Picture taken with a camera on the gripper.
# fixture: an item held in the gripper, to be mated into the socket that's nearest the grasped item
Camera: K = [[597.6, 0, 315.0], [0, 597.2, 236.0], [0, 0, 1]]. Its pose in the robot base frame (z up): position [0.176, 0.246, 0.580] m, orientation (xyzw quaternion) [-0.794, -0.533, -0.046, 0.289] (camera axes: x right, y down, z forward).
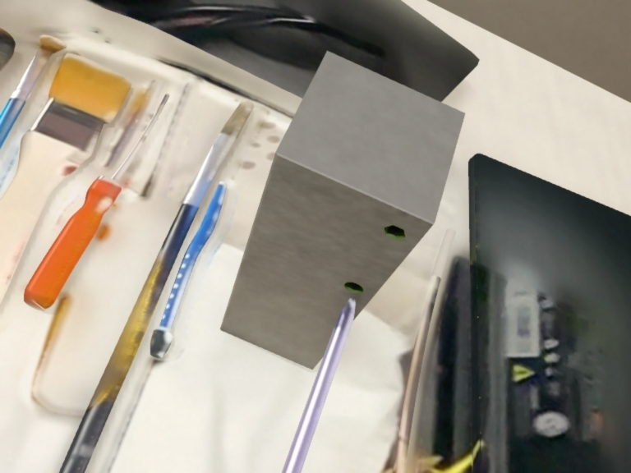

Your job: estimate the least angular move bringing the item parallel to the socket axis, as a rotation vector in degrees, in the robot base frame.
[0, 0, 0]

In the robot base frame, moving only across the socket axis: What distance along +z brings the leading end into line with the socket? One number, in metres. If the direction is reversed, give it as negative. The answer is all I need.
0.0076

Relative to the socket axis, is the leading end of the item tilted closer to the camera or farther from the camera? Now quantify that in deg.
0°

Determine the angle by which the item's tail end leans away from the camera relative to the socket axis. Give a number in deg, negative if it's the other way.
0

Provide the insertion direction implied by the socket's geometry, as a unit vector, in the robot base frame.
[-0.67, 0.74, 0.00]

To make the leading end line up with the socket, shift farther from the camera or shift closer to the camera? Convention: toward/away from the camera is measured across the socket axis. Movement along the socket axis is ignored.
Closer

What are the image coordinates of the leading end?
(352,299)

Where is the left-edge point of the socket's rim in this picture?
(344,284)

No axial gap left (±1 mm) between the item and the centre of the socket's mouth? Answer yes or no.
Yes

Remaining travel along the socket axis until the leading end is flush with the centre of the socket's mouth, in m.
0.0001 m

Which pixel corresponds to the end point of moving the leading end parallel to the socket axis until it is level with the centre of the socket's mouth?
(352,299)

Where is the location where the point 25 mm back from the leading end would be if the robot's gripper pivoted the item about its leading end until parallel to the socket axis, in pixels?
(330,363)

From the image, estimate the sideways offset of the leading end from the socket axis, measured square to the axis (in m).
0.0083
